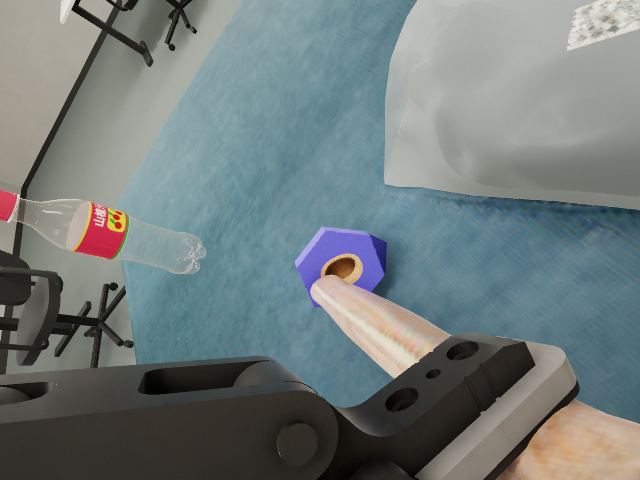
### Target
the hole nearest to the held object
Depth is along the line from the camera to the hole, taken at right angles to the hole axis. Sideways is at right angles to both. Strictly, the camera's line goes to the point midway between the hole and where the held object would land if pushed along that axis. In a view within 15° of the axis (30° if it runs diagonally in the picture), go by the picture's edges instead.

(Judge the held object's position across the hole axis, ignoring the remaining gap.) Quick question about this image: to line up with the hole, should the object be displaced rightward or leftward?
It should be displaced rightward.
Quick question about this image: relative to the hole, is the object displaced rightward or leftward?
It's displaced leftward.
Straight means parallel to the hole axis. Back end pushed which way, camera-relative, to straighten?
Away from the camera.
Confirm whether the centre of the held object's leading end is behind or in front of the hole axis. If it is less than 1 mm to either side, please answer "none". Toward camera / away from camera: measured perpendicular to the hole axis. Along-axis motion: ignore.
Behind
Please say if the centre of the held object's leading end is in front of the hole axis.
No
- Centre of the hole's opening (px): (341, 271)
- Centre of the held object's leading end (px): (326, 288)
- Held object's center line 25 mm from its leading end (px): (332, 293)
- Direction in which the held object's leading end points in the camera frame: [-0.16, 0.00, 0.99]
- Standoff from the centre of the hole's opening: 4.1 mm
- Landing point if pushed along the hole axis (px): (325, 287)
